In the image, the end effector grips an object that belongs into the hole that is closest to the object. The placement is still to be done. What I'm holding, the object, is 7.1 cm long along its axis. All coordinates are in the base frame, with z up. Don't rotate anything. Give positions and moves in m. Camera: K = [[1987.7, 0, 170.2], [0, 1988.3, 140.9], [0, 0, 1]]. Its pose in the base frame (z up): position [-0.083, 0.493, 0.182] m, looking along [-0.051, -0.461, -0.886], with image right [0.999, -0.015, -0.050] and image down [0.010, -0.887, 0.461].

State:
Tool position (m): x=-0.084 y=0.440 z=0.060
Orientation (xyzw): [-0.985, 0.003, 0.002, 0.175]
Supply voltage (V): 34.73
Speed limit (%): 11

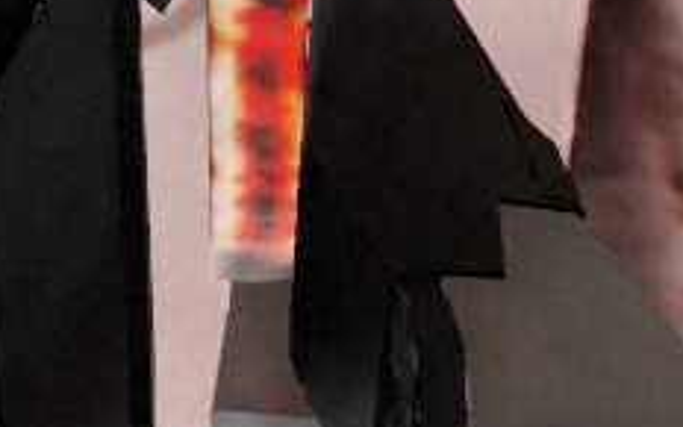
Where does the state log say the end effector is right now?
x=-0.084 y=0.440 z=0.060
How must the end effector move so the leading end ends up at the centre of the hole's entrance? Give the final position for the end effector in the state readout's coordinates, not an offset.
x=-0.077 y=0.433 z=0.056
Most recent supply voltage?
34.73 V
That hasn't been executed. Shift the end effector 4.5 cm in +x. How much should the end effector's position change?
x=0.045 y=0.000 z=0.000
